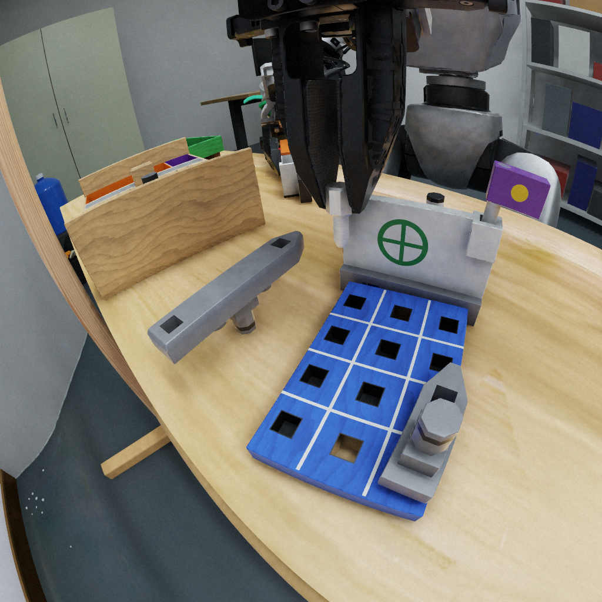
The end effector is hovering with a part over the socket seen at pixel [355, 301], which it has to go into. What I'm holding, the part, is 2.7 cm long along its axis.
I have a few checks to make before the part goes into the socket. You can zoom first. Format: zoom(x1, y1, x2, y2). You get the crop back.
zoom(230, 160, 410, 340)
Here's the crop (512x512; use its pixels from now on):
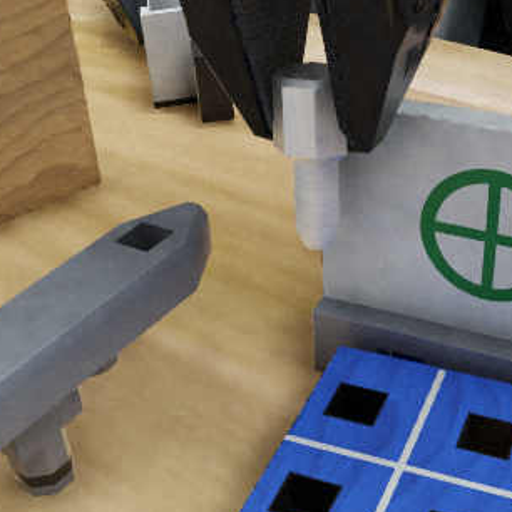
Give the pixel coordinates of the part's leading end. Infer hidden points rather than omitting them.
[317, 244]
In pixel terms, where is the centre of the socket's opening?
[356, 404]
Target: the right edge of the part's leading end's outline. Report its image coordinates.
[335, 244]
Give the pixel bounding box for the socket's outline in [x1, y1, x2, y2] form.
[325, 383, 386, 425]
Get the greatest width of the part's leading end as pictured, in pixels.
35 px
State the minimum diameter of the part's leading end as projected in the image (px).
15 px
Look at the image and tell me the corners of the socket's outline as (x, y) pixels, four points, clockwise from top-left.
[342, 383], [386, 394], [371, 425], [325, 413]
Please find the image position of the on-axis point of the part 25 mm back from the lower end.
[313, 84]
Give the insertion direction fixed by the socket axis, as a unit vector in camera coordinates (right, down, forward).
[0.11, 0.75, 0.65]
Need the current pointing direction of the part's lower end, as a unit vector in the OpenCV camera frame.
[0.08, 0.80, 0.59]
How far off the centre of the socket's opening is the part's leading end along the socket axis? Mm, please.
25.9 mm
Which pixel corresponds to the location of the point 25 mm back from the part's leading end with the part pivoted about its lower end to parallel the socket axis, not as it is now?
[309, 89]
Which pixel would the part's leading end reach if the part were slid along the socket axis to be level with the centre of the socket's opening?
[322, 377]
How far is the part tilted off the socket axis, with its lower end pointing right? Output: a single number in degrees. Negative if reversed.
-1
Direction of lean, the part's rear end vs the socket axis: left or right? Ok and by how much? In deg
right, 1°
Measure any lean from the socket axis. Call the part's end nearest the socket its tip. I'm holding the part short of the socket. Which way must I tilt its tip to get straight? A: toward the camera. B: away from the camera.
B
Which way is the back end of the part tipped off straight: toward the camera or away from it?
The back end is tipped away from the camera.
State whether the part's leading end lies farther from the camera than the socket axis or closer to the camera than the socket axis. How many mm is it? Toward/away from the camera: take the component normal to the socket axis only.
farther, 6.8 mm
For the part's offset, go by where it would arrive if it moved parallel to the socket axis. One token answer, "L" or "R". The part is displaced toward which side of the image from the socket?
L
